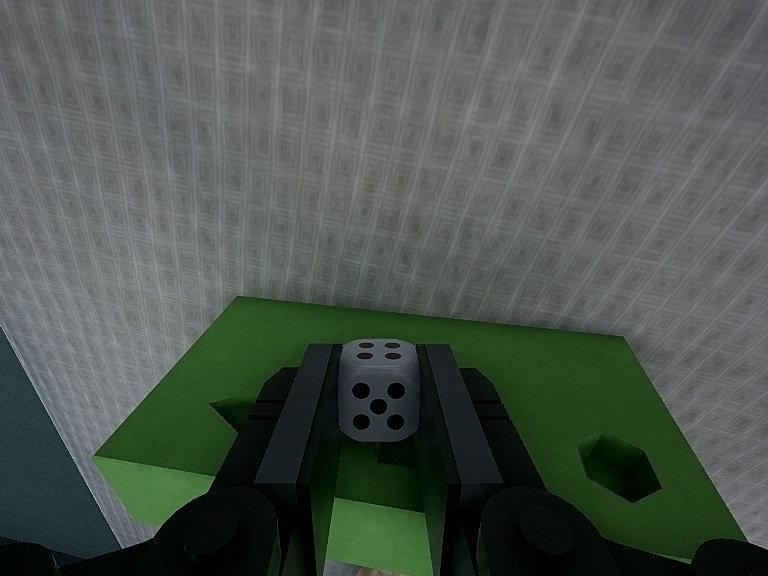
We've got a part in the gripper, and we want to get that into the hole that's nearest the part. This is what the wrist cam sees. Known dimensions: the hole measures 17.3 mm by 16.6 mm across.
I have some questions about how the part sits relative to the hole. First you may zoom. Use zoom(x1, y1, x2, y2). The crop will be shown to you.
zoom(220, 260, 510, 550)
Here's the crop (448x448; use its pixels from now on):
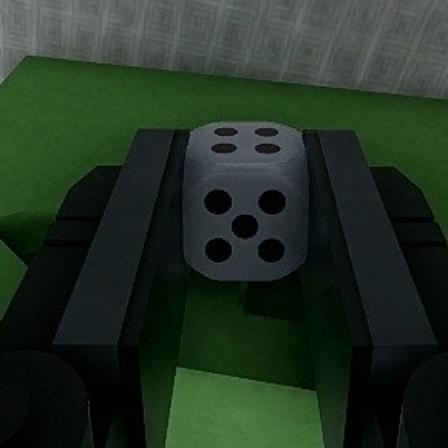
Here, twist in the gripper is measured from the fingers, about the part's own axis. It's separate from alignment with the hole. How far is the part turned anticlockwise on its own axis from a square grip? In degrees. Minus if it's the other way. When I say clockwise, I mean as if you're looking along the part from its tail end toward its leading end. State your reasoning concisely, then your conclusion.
Across its leading end, its midline runs from [187, 248] to [303, 249]
Square in the fingers, that would run from [187, 248] to [303, 249]
So it's rolled about 0°
Answer: 0
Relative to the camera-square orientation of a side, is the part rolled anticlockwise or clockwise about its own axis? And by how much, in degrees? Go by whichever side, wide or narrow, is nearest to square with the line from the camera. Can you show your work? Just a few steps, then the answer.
Across its leading end, its midline runs from [187, 248] to [303, 249]
Square to the camera, that would run from [187, 248] to [303, 249]
So it's rolled about 0°
Answer: 0 deg
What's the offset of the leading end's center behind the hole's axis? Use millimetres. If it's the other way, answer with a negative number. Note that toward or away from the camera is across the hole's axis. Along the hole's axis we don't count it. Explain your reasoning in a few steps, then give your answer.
Leading end at [245, 249], hole at [303, 268]
Gap along the axis ≈ 4.4 mm
Pushed straight in, it lands at [245, 268]
Its miss has a component of 4.0 px toward the viewer
Scale that way ≈ 5.95 px/mm
Offset = 4.0 / 5.95 = 0.7 mm
Answer: -0.7
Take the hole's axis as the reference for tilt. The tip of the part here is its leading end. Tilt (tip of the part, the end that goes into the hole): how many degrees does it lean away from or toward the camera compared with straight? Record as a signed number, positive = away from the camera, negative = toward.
-20°
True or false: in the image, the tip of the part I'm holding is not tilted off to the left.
True
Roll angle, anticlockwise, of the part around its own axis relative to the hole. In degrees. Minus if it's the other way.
9
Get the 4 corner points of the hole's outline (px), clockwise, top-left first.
[254, 216], [362, 231], [362, 332], [235, 311]
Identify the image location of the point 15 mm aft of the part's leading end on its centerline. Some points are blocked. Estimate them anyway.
[245, 150]
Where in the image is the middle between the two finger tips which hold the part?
[246, 217]
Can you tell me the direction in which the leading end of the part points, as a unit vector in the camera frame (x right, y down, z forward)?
[-0.01, 0.98, 0.22]
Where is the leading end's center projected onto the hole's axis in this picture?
[305, 249]
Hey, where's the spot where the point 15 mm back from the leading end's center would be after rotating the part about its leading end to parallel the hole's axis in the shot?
[245, 173]
